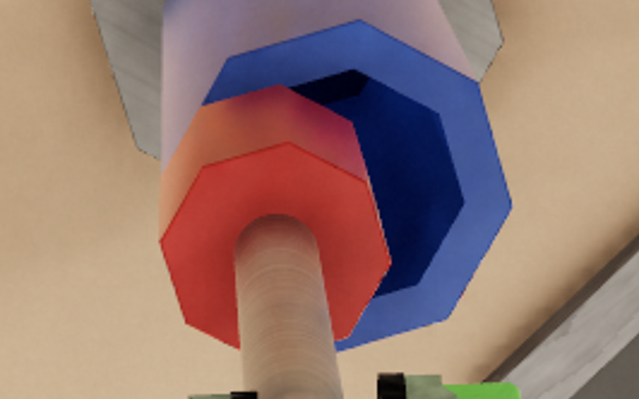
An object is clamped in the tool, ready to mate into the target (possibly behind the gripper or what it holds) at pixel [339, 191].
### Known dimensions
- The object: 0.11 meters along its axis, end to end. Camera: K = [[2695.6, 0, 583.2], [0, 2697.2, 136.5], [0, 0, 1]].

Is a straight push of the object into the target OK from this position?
Not yet. Move the object 6 mm right and 2 mm farther from the camera. Then guide it straight in.

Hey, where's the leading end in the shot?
(268, 186)

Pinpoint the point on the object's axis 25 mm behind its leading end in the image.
(277, 268)

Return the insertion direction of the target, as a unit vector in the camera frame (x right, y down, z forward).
[-0.15, -0.24, 0.96]

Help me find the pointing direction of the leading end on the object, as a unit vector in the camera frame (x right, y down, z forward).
[-0.14, -0.25, 0.96]

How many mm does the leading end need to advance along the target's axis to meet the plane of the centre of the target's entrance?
1 mm

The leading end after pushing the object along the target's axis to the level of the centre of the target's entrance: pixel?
(267, 184)

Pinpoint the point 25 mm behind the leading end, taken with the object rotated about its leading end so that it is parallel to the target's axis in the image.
(279, 265)
